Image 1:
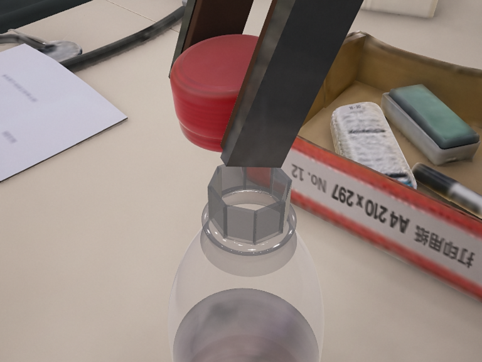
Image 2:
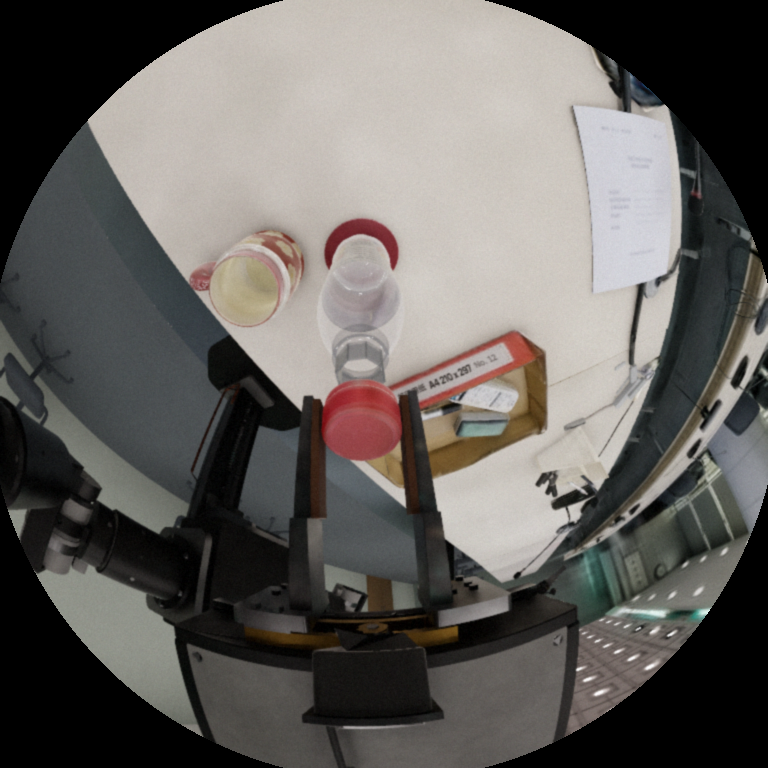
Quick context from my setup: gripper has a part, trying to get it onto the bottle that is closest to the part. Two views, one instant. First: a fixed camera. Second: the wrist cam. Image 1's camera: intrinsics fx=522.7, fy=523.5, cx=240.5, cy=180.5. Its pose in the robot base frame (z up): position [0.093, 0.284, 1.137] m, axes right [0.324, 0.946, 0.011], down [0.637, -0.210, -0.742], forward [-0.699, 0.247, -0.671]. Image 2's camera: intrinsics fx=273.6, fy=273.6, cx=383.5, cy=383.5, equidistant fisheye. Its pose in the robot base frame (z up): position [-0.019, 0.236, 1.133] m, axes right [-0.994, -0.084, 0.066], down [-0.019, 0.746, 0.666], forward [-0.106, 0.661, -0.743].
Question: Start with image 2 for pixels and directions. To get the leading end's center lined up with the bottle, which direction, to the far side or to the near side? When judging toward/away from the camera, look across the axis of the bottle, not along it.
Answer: far side
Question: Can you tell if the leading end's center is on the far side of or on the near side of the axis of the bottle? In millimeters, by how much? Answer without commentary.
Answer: 5.0 mm to the near side
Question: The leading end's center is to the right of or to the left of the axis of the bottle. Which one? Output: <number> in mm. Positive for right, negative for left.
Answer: 0.3
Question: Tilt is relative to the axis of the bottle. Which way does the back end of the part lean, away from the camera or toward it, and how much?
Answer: Toward the camera, 6 degrees.
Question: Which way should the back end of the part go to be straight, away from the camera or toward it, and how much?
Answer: Away from the camera, 6 degrees.
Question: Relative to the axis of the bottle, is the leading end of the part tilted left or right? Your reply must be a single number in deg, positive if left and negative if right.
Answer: 0
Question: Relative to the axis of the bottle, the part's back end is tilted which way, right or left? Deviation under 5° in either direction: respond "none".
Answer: none
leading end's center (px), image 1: [235, 116]
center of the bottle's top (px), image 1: [250, 183]
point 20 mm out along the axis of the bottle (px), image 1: [252, 132]
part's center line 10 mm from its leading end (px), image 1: [232, 86]
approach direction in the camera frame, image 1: [-0.01, 0.74, 0.67]
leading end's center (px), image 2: [361, 408]
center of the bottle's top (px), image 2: [360, 377]
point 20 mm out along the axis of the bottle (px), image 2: [360, 405]
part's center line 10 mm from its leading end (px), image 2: [361, 424]
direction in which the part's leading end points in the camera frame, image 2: [-0.08, -0.58, 0.81]
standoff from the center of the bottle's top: 26.7 mm
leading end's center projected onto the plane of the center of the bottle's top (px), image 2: [360, 369]
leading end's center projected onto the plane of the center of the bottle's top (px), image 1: [235, 186]
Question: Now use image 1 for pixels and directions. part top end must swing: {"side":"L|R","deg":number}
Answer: {"side":"R","deg":6}
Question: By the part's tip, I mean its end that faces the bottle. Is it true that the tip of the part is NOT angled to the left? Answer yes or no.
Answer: yes
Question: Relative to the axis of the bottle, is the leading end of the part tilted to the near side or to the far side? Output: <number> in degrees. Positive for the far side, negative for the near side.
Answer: 2
